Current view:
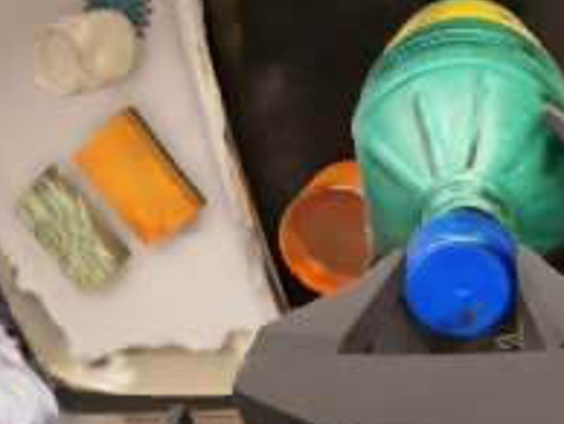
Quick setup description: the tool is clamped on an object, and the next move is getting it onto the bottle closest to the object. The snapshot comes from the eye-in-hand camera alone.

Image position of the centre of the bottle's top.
(468, 244)

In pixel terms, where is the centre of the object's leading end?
(461, 260)

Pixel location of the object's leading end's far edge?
(461, 309)

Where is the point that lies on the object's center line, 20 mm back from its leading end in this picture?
(460, 289)

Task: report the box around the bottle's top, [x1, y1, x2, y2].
[424, 204, 511, 281]

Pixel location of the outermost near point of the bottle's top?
(467, 204)

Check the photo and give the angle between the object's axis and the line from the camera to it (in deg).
24°

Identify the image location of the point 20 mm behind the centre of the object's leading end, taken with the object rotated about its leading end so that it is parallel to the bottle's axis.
(461, 294)

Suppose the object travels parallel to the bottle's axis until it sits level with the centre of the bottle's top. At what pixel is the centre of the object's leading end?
(461, 256)

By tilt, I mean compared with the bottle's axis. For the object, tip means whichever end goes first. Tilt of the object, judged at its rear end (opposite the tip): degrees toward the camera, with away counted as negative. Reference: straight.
5°

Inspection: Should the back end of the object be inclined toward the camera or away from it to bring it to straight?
The back end should be inclined 5° away from the camera.

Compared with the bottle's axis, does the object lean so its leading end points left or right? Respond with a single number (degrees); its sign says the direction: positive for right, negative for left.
0

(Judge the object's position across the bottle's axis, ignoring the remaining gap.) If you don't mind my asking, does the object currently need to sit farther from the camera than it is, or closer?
closer

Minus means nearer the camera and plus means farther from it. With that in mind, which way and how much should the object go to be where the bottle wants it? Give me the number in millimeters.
-4 mm
